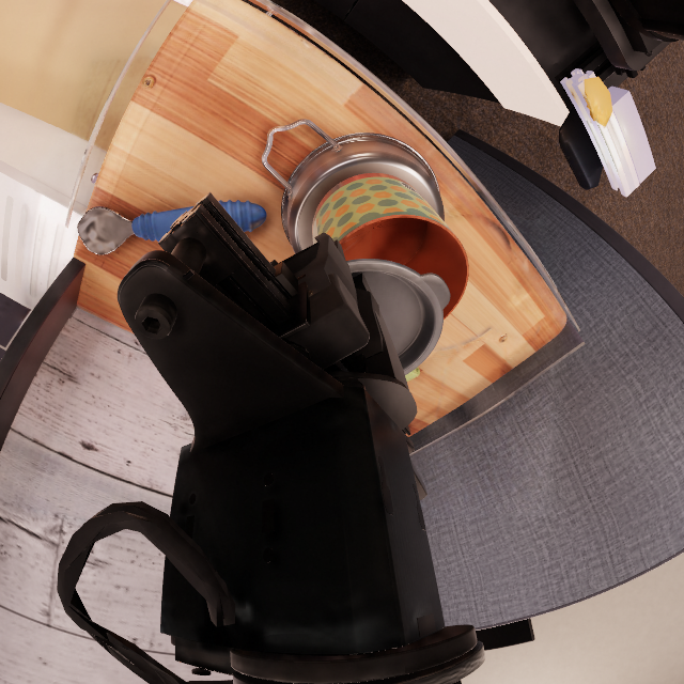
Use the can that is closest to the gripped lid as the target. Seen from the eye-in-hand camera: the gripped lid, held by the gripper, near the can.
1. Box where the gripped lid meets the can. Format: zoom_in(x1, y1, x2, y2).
zoom_in(210, 100, 570, 460)
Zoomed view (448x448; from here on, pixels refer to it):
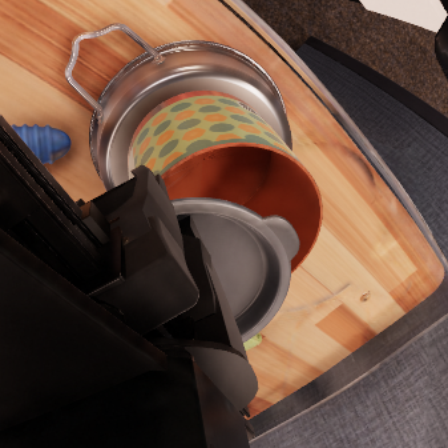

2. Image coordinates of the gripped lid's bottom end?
(185, 280)

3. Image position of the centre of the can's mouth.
(232, 232)

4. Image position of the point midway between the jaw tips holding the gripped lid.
(139, 220)

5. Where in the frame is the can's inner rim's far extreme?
(246, 296)

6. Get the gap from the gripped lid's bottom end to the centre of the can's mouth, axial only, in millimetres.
10.0 mm

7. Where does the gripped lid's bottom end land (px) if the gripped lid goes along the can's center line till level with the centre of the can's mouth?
(181, 260)

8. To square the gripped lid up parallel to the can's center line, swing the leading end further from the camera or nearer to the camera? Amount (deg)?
nearer, 1 degree

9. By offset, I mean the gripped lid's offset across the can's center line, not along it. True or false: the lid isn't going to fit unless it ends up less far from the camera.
True

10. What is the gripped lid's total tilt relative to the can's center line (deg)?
1 degree
